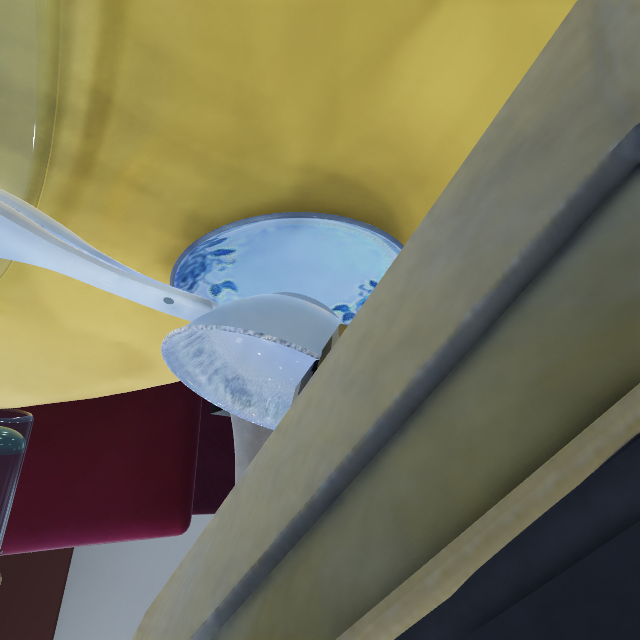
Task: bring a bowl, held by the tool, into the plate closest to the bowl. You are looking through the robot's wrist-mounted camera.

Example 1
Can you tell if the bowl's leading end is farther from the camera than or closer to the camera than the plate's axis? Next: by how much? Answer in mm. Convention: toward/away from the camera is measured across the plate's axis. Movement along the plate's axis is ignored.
closer, 31 mm
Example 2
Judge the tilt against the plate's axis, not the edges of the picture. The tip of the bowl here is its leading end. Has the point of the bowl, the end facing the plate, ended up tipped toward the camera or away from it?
Away from it
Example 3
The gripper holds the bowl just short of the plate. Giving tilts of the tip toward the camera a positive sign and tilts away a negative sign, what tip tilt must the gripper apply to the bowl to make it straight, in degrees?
+8°
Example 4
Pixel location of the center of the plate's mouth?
(297, 301)
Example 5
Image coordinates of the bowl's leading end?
(300, 321)
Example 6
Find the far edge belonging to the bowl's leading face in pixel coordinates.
(299, 343)
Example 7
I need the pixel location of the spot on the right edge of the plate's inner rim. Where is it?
(410, 297)
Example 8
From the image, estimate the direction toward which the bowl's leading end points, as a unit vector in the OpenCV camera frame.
[0.27, -0.78, 0.56]
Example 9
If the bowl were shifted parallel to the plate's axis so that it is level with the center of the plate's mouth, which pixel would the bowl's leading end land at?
(298, 276)
